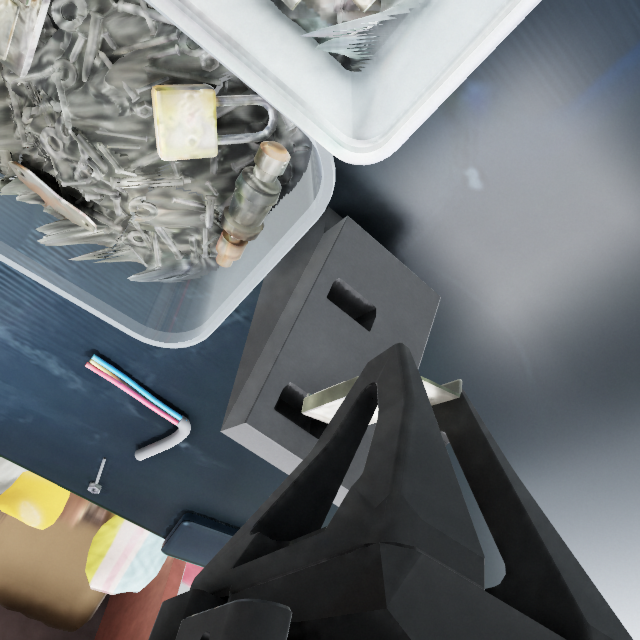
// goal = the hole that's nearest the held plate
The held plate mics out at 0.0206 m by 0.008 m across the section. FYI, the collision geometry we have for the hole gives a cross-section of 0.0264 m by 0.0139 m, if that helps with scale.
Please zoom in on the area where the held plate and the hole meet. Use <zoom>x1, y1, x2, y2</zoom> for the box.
<zoom>220, 230, 510, 520</zoom>
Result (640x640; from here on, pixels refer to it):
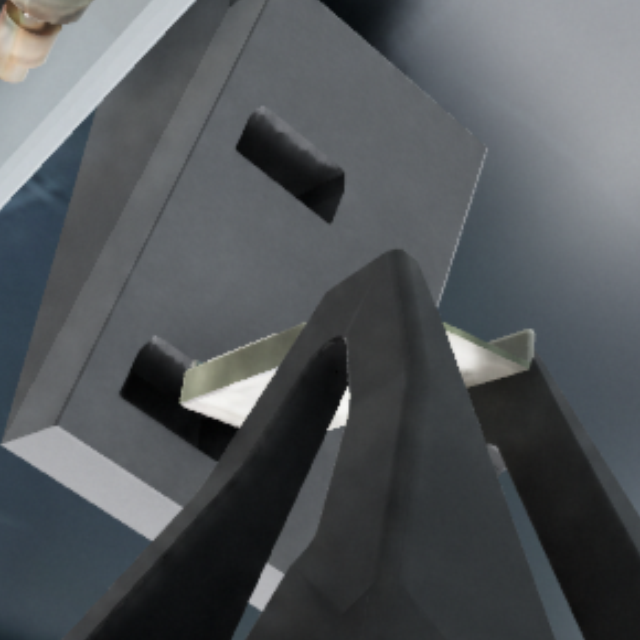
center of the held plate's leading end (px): (234, 402)
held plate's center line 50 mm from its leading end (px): (451, 326)
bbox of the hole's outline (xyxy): [119, 338, 252, 471]
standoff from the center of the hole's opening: 20.7 mm
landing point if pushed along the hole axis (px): (167, 422)
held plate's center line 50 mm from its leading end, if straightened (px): (452, 335)

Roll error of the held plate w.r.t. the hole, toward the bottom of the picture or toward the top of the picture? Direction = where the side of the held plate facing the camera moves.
down

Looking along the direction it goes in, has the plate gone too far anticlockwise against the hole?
Yes

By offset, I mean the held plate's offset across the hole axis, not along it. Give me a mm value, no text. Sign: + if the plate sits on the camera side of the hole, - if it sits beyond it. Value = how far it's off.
6.1

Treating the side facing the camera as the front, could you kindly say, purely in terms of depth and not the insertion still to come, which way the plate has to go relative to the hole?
Toward the back

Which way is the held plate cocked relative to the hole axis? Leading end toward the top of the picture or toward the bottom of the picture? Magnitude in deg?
down, 1°

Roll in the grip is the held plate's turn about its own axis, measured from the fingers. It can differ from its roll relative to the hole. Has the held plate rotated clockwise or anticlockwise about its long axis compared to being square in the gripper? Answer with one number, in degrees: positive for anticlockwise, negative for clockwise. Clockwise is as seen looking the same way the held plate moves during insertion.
12

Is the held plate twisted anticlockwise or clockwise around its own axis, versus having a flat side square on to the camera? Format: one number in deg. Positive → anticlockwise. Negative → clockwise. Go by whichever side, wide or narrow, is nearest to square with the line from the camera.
-34

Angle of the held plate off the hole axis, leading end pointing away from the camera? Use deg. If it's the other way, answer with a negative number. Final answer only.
0
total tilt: 1°
